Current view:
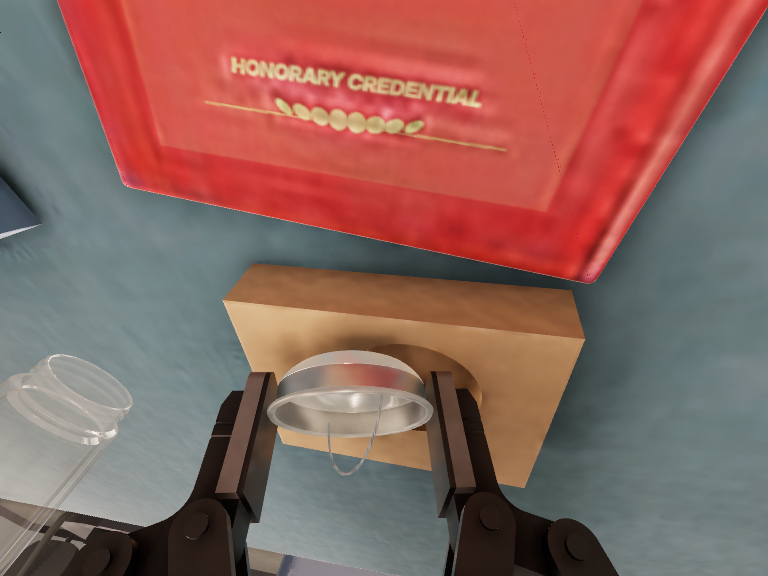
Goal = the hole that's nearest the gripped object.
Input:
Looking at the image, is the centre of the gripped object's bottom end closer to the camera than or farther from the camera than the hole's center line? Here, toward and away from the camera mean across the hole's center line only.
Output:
Closer

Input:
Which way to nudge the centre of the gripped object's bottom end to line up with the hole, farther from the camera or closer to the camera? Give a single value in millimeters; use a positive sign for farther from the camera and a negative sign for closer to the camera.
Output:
15.1

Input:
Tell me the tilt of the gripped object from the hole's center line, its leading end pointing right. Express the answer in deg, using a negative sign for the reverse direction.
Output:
-15

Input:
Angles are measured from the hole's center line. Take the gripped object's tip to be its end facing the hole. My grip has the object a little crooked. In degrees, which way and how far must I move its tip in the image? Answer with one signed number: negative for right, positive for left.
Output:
-15°

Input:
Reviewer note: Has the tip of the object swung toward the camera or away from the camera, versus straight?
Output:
The tip has swung 15° toward the camera.

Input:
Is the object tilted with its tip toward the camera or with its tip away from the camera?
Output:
It's tilted 15° with its tip toward the camera.
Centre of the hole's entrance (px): (410, 392)
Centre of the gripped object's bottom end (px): (352, 372)
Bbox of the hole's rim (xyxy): [344, 344, 481, 431]
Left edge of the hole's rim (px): (344, 373)
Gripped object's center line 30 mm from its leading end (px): (350, 470)
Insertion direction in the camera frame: [0.21, -0.62, 0.76]
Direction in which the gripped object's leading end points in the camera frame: [-0.03, -0.83, 0.56]
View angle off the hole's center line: 55 degrees
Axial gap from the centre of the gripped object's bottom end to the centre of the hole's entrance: 9.1 mm
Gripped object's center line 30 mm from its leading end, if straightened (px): (322, 458)
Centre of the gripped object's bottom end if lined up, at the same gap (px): (406, 413)
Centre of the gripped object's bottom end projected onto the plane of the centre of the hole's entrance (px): (359, 351)
